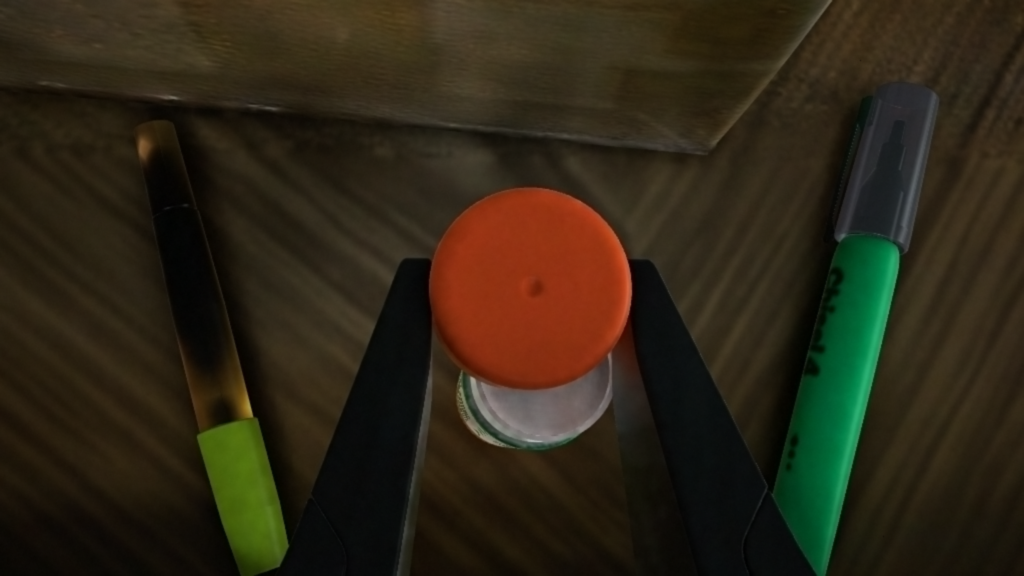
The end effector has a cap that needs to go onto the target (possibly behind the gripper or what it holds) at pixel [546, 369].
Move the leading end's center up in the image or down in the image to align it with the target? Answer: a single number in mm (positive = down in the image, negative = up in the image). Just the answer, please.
+9

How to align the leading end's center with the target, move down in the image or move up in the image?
down

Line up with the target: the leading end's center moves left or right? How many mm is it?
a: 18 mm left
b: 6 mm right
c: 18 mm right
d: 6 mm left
b

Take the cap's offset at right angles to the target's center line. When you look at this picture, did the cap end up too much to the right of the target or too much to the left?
left

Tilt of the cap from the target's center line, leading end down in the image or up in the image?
up
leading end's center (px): (517, 301)
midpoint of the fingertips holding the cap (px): (521, 272)
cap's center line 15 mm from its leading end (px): (526, 292)
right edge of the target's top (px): (617, 369)
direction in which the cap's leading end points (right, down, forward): [-0.07, 0.09, 0.99]
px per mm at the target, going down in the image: 6.3

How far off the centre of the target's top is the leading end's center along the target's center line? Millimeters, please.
Can't tell exactly from nearly end-on: probably 9 to 26 mm. A side view would help.
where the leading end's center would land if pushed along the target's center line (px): (511, 313)
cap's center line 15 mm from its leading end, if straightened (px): (526, 285)
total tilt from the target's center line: 3.5 degrees
